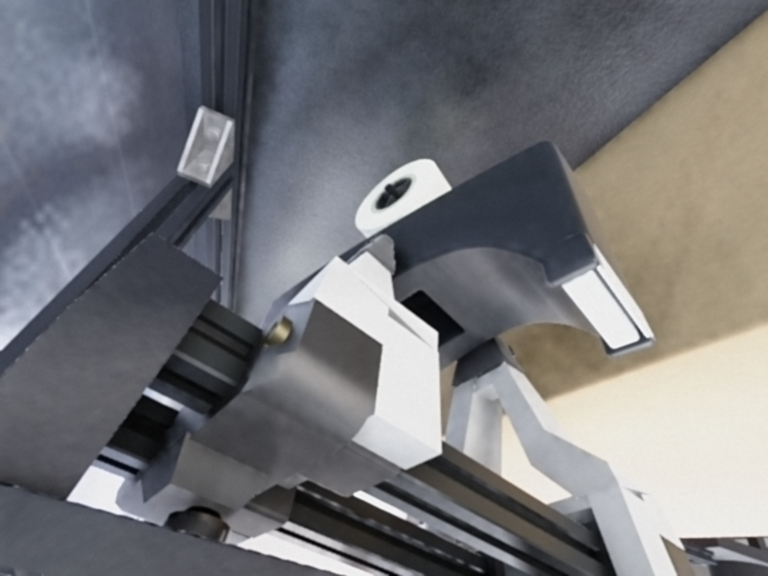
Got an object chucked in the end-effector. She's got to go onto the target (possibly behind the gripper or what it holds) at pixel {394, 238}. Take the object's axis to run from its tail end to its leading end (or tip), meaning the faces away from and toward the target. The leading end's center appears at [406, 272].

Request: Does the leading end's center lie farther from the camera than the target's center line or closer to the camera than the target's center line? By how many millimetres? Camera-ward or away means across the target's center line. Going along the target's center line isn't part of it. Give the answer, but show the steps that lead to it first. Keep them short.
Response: Leading end at [406, 272], target at [394, 238]
Gap along the axis ≈ 18.7 mm
Pushed straight on, it lands at [412, 244]
Its miss has a component of 1.7 px farther from the camera
Scale that way ≈ 1.54 px/mm
Offset = 1.7 / 1.54 = 1.1 mm
=> 1.1 mm farther

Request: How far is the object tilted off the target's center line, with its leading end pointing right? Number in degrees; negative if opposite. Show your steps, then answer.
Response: Leading end at [406, 272]
10 mm back along its center line: [404, 287]
If it were straight, that would be at [402, 288]
The difference has a component of 1.0 px right
At about 2.3 px/mm, that's 1.0 / 2.3 = 0.4 mm
Its tail end leans asin(0.4 / 10) = 2° that way, so its leading end points left
=> -2

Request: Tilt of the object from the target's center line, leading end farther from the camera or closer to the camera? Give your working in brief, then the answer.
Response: Leading end at [406, 272]
10 mm back along its center line: [404, 287]
If it were straight, that would be at [402, 288]
The difference has a component of 1.8 px closer to the camera
At about 1.51 px/mm, that's 1.8 / 1.51 = 1.2 mm
Its tail end leans asin(1.2 / 10) = 7° that way, so its leading end points farther from the camera
=> Farther
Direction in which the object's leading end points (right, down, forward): [0.14, -0.67, 0.73]
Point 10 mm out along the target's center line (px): [390, 252]
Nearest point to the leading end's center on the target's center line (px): [387, 265]
